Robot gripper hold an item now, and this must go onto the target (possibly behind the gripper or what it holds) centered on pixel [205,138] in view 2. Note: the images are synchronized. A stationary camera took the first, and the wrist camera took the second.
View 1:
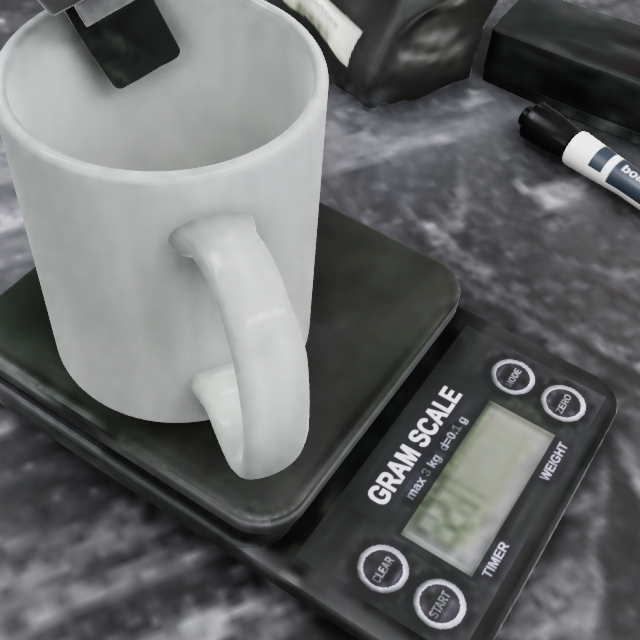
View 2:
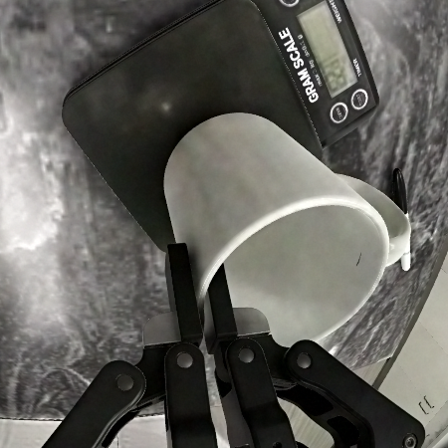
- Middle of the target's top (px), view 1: [226, 304]
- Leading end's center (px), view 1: [184, 322]
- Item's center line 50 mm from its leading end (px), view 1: [174, 206]
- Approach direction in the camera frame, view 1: [-0.08, 0.65, 0.76]
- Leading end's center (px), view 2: [231, 177]
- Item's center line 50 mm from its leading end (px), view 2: [261, 225]
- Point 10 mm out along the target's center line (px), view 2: [209, 144]
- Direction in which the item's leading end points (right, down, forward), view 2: [-0.17, -0.41, 0.90]
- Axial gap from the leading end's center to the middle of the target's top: 13 mm
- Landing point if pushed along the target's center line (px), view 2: [225, 168]
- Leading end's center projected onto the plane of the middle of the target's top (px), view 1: [185, 348]

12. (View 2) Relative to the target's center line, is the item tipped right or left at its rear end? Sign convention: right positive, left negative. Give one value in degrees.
0

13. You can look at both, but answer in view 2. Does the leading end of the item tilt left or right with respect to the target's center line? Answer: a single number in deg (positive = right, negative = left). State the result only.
0

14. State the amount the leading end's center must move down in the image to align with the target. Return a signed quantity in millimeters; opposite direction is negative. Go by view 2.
-20

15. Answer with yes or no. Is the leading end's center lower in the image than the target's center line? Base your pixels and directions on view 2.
Yes

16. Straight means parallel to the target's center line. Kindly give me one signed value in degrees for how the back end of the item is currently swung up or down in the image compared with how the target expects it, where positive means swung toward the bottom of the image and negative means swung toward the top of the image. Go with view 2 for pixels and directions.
+2°

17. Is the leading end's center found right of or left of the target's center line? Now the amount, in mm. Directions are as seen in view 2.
Right, 13 mm

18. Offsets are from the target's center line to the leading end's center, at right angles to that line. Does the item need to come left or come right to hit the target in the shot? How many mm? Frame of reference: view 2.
Left, 13 mm
